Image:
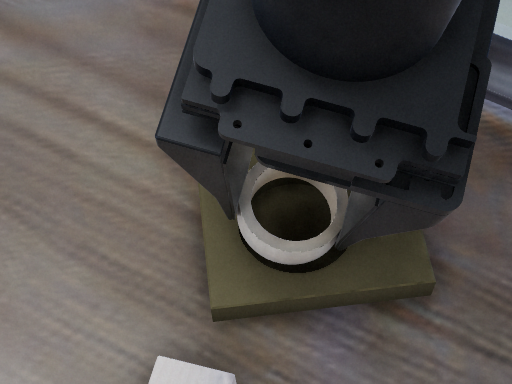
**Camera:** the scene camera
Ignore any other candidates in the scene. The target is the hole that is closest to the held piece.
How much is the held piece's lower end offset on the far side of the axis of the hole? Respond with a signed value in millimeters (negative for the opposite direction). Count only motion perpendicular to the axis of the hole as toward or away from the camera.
0
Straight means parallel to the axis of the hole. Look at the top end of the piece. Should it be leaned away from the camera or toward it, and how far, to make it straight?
Away from the camera, 8 degrees
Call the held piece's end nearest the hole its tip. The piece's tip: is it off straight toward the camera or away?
Away, by 8°.
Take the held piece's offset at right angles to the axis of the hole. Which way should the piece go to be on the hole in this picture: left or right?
right
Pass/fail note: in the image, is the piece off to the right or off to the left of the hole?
Off to the left
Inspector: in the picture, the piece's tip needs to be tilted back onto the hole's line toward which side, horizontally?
Right
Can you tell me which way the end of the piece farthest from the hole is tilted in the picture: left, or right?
Right
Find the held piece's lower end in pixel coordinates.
(289, 215)
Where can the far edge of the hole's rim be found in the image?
(298, 172)
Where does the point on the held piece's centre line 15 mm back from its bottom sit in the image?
(294, 200)
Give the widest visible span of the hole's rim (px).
117 px
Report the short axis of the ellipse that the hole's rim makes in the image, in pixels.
100 px
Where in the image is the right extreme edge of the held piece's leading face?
(342, 219)
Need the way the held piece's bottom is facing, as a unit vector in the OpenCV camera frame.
[-0.07, 0.40, 0.91]
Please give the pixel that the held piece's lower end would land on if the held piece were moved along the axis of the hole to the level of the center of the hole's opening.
(289, 220)
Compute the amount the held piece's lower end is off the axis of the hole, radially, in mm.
3 mm
